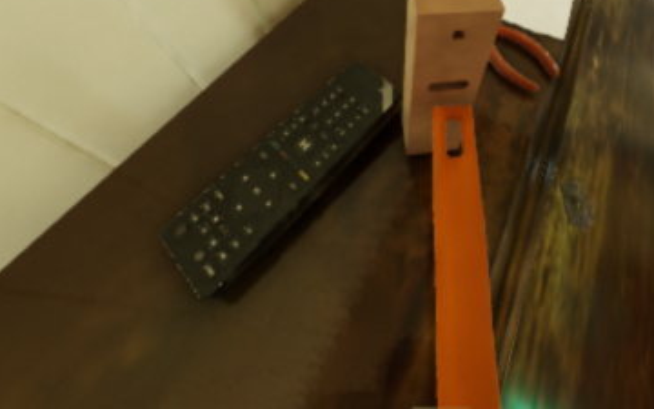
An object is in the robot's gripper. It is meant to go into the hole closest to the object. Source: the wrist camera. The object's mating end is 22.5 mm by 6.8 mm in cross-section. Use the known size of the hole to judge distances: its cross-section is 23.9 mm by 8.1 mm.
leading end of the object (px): [451, 107]
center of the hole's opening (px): [448, 86]
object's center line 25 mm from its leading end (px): [454, 147]
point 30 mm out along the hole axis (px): [459, 134]
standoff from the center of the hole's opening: 8.6 mm
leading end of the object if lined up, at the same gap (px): [451, 98]
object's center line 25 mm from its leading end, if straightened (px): [461, 149]
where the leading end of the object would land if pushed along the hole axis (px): [448, 94]
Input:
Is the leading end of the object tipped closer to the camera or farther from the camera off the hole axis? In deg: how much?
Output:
7° farther
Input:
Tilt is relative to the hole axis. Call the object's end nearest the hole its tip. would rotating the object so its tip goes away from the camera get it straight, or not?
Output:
no
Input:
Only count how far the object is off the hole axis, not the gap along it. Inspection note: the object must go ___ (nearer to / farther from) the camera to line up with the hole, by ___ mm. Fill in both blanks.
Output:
Nearer to, 9.1 mm
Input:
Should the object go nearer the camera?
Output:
Yes
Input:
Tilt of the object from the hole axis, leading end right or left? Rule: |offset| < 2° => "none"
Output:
right
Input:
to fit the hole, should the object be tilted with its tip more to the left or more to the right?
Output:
left
